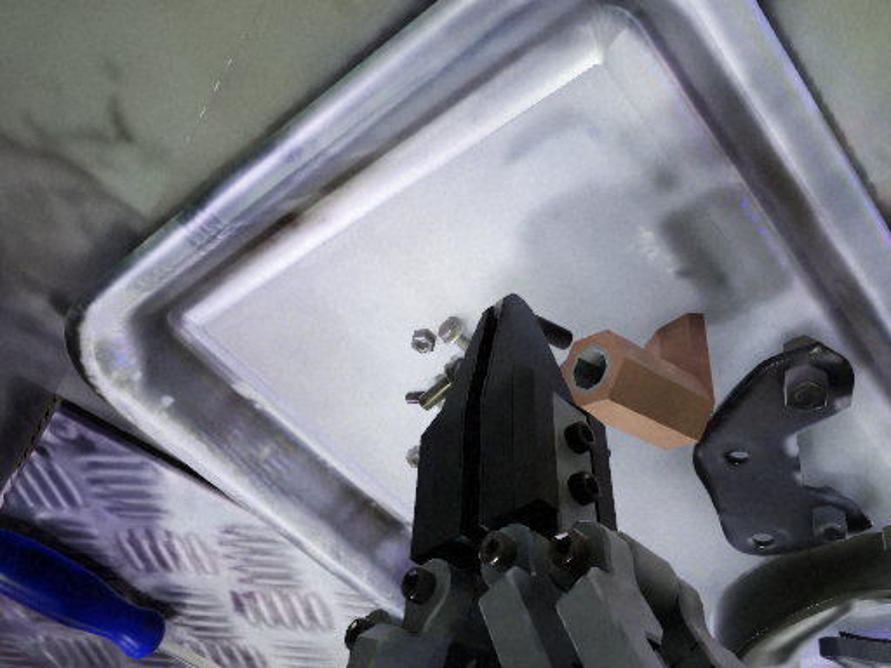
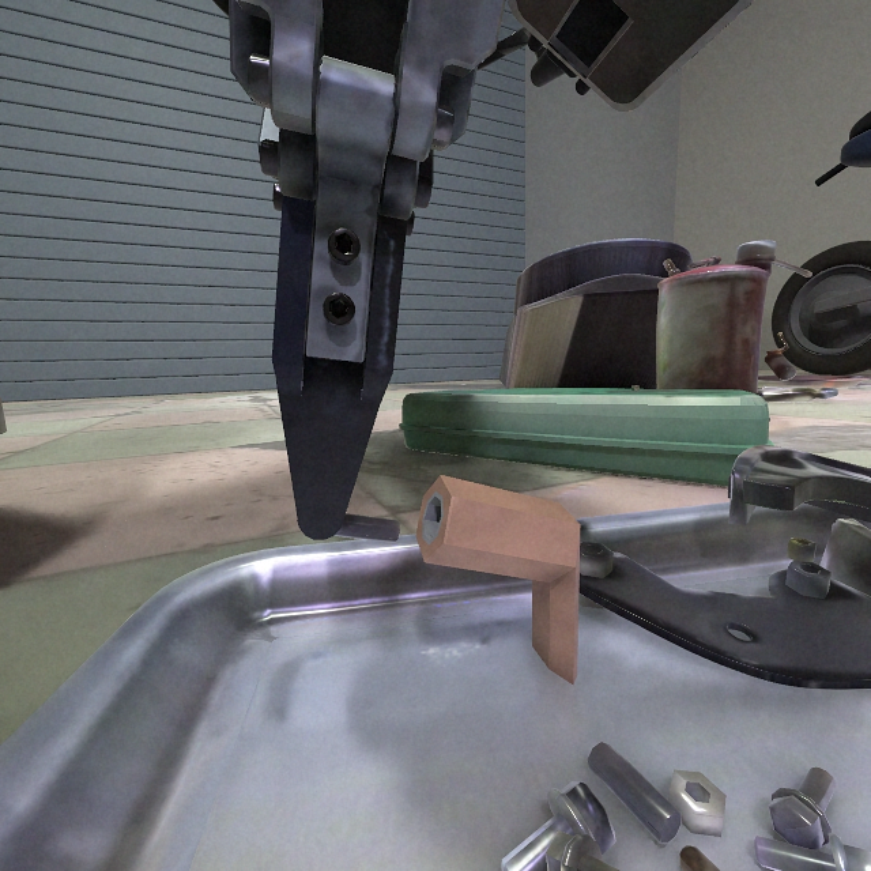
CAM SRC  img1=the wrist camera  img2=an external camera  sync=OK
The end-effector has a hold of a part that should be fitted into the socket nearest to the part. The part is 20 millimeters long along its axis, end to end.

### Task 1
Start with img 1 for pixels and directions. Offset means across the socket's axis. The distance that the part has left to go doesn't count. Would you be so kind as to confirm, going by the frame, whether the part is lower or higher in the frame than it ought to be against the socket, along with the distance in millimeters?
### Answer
Higher, 3 mm
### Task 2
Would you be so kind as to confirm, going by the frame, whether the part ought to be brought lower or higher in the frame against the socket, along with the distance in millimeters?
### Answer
Lower, 3 mm
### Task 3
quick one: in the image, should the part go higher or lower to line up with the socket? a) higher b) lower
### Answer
b
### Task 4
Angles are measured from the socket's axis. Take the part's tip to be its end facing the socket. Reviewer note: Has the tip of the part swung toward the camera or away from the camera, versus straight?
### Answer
The tip has swung 4° toward the camera.
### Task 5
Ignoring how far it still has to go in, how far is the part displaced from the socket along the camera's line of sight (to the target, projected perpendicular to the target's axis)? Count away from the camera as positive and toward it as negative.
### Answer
+3 mm
